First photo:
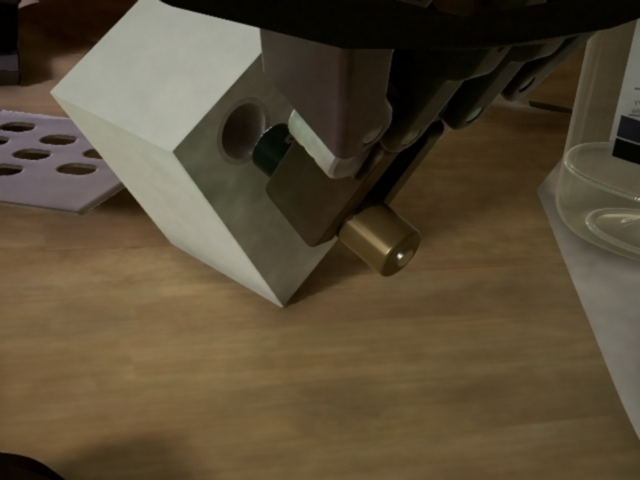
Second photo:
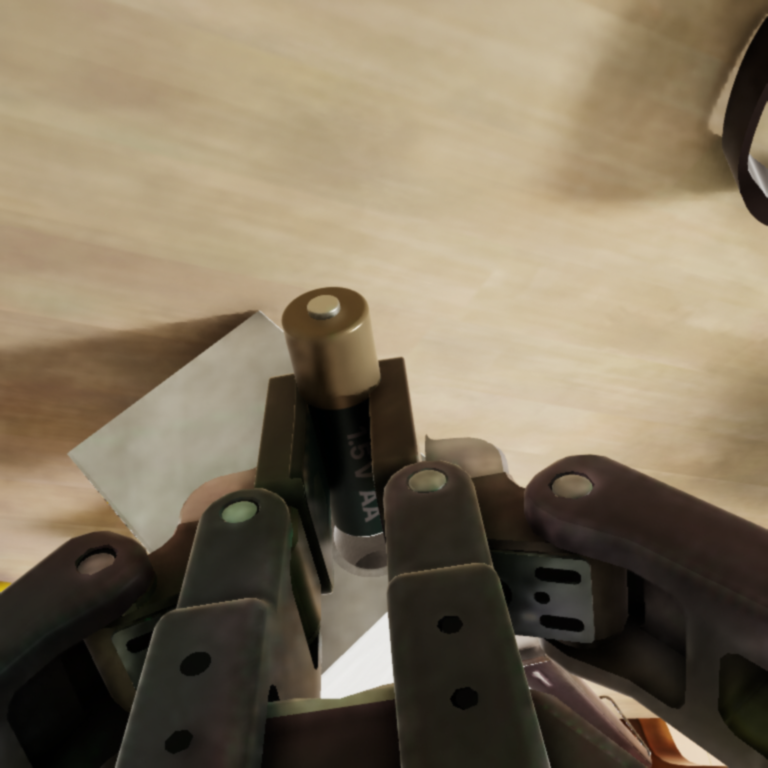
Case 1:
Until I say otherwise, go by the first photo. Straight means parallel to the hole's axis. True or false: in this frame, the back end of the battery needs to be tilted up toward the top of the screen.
True
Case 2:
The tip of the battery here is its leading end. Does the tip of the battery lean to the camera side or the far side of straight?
It leans to the camera side, by 9°.
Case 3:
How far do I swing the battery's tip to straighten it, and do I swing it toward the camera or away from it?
9°, away from the camera
